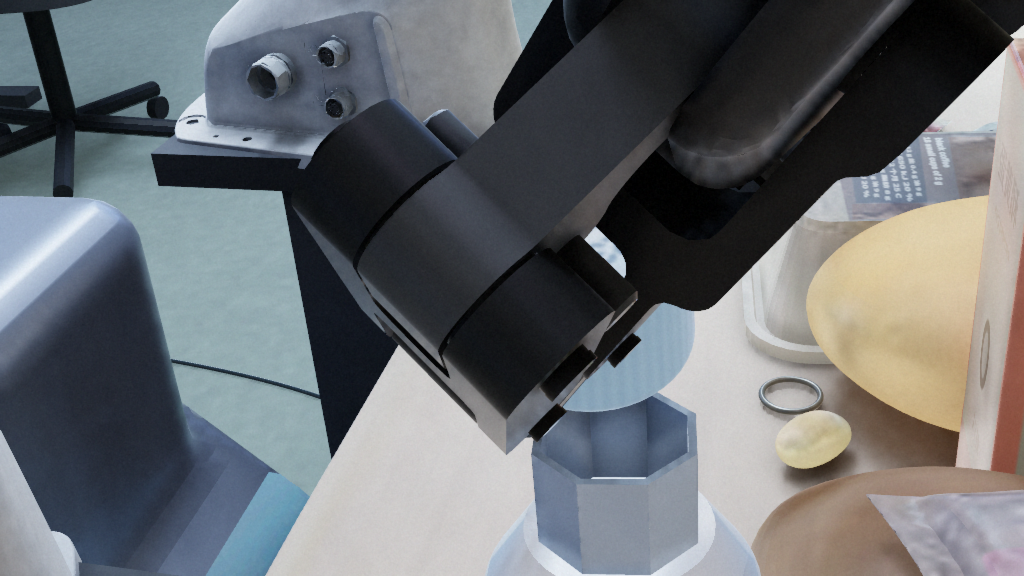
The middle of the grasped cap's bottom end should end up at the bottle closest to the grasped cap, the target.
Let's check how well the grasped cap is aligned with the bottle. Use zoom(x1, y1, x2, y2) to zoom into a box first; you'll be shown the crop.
zoom(400, 170, 790, 560)
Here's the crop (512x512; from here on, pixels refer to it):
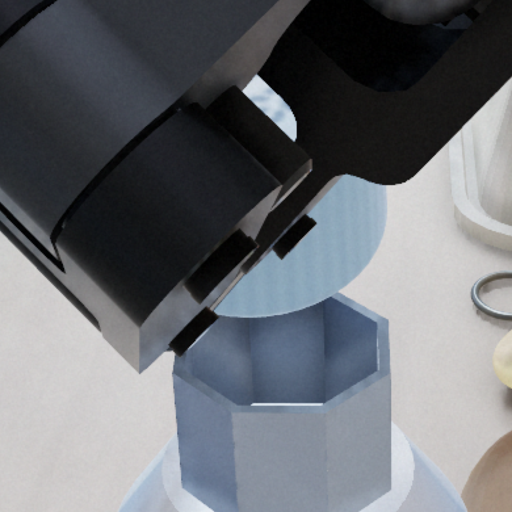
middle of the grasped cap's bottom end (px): (253,218)
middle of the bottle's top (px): (281,345)
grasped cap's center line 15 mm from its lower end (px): (246,134)
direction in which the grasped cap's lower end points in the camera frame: [0.10, 0.71, 0.70]
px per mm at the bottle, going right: 8.0
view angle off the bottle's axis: 53.8 deg
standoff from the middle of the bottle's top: 11 mm
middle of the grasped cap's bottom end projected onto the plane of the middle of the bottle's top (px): (256,291)
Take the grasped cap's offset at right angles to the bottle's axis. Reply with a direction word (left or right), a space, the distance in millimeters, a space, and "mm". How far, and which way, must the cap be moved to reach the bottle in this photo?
right 3 mm
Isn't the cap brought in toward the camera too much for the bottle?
No
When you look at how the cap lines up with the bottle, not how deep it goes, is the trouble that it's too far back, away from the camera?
Yes
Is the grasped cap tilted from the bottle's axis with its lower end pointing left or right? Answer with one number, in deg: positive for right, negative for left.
0.7
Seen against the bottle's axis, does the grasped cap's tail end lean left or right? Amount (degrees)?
left, 0.7 deg
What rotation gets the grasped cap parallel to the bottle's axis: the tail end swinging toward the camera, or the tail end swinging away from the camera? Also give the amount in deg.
away, 15.2 deg
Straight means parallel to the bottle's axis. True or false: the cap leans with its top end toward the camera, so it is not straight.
True
